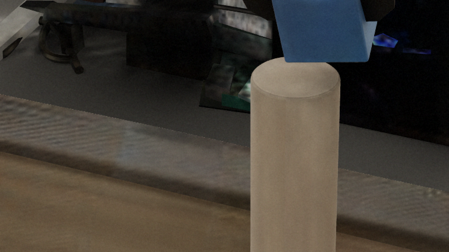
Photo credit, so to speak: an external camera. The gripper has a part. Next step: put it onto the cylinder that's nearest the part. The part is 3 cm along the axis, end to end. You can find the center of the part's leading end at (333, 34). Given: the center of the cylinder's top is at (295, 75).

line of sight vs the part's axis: 51.1°
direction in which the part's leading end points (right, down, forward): [0.19, 0.73, 0.66]

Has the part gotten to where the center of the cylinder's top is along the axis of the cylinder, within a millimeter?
no
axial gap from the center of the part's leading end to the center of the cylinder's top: 20.1 mm
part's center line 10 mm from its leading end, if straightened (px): (334, 6)
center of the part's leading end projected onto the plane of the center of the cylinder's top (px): (332, 89)

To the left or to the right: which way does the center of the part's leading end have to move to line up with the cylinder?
left

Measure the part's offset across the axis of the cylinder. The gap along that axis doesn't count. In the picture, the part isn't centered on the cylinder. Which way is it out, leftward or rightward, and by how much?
Rightward, 12.1 mm

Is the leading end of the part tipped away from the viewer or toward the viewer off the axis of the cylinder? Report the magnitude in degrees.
12.1° away

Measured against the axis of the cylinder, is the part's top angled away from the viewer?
no

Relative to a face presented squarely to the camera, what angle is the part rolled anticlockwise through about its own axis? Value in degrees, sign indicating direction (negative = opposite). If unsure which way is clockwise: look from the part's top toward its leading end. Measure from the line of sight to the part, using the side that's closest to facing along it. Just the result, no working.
-16.3

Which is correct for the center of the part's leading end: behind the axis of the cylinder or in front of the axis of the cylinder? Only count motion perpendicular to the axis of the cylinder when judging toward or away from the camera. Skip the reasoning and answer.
in front

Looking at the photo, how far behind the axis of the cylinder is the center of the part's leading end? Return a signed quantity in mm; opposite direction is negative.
-8.4
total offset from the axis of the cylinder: 14.7 mm
